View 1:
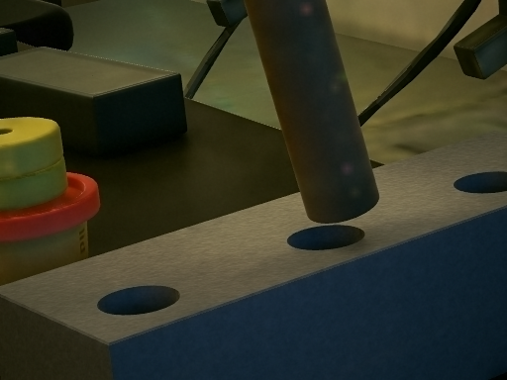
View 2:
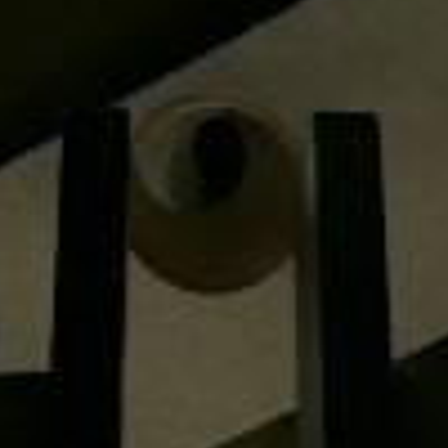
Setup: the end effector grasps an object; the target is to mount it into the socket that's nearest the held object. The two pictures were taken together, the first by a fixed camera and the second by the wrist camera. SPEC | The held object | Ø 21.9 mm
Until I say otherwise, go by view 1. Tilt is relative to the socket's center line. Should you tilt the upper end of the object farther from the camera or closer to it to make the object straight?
farther
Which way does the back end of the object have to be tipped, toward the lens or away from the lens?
Away from the lens
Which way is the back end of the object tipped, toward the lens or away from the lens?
Toward the lens
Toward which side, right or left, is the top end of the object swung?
left
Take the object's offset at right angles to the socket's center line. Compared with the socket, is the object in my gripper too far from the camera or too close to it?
It's too close to the camera.
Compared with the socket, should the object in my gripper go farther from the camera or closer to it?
It should go farther from the camera.
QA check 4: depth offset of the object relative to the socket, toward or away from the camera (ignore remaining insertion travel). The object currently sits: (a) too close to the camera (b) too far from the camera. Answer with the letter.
a
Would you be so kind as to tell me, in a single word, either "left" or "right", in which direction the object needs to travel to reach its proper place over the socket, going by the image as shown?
left
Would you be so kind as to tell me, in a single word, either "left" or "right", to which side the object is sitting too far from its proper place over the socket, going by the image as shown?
right
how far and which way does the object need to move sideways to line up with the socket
6 mm left
